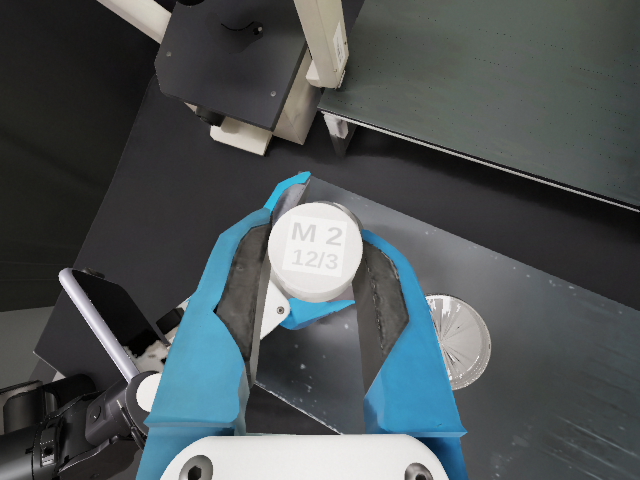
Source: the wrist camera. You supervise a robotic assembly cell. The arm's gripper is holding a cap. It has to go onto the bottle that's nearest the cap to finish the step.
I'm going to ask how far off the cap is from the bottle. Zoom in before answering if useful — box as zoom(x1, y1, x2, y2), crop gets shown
zoom(230, 150, 440, 360)
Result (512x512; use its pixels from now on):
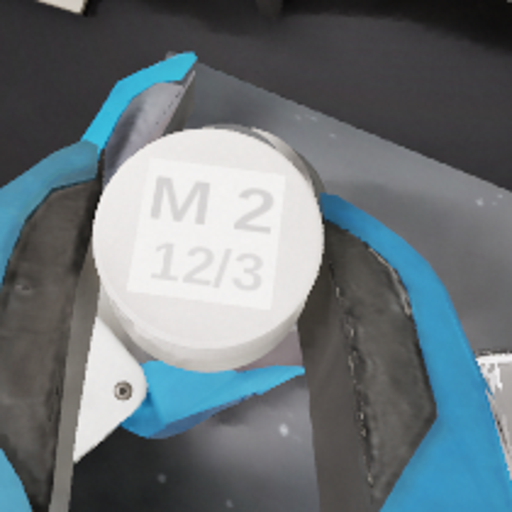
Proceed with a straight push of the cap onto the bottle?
No. Swing the cap's back end 10° left and 13° down in the image, pivoting on its leading end. Move the cap 3 mm left and 21 mm up in the image. Then slide it straight on.
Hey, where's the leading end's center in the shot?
[208, 270]
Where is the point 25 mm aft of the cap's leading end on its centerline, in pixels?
[208, 235]
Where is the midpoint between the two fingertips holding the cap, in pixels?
[211, 207]
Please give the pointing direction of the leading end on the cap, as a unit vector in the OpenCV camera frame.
[-0.02, 0.31, 0.95]
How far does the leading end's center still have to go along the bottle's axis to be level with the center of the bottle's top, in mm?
Unclear when looking along the axis: roughly 22 to 42 mm. A side view would help.
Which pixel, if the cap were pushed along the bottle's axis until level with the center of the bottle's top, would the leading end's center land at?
[231, 272]
